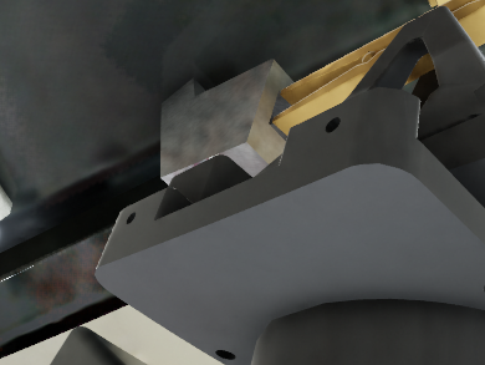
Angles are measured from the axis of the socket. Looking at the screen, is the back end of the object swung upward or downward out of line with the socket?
upward
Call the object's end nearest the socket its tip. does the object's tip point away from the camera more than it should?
yes
